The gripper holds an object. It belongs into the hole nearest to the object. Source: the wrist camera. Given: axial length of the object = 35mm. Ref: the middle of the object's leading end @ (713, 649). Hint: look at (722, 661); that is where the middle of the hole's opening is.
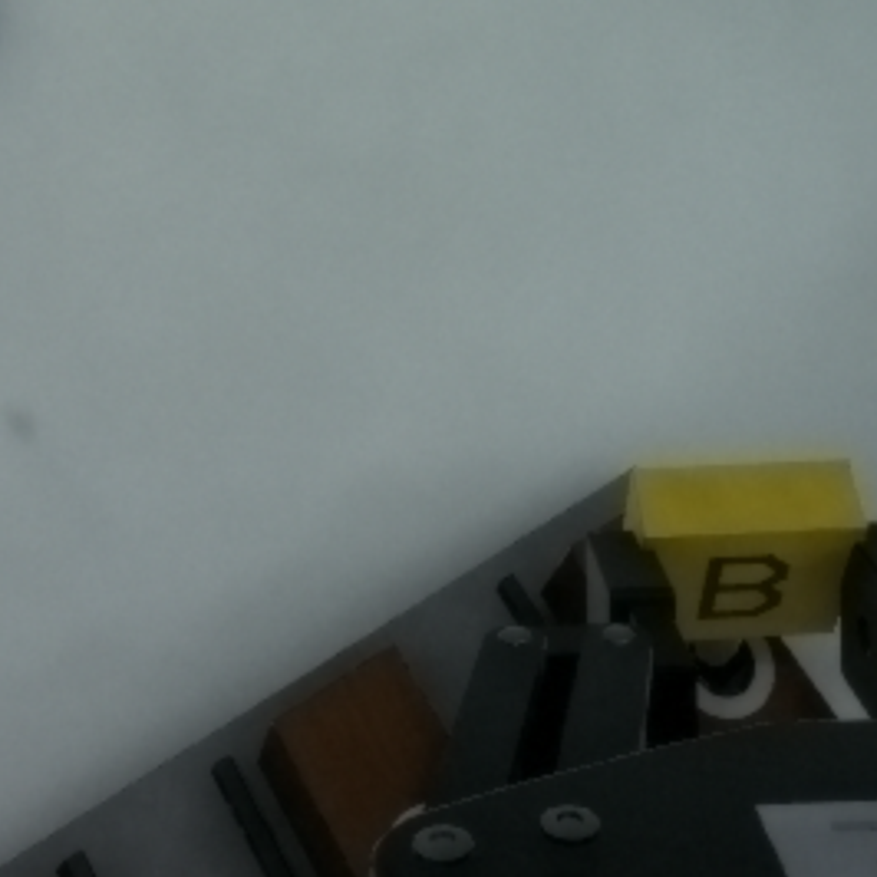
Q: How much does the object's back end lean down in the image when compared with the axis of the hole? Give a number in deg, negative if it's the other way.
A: -11
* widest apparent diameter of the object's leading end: 43 px
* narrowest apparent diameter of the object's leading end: 36 px
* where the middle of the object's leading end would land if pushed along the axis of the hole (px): (708, 654)
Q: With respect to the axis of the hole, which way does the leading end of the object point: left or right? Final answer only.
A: right
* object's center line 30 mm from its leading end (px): (743, 520)
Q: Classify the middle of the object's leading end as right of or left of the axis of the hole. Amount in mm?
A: left, 1.7 mm
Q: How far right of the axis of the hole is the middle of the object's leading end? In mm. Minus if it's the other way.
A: -1.7
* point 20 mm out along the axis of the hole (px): (772, 610)
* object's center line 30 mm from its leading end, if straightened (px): (790, 567)
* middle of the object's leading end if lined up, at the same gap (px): (726, 656)
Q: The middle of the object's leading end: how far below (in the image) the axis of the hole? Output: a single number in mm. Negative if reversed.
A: -0.8
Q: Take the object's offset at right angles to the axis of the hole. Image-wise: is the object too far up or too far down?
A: Too far up
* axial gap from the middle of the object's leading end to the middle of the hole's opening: 2.0 mm
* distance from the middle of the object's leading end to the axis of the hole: 1.9 mm
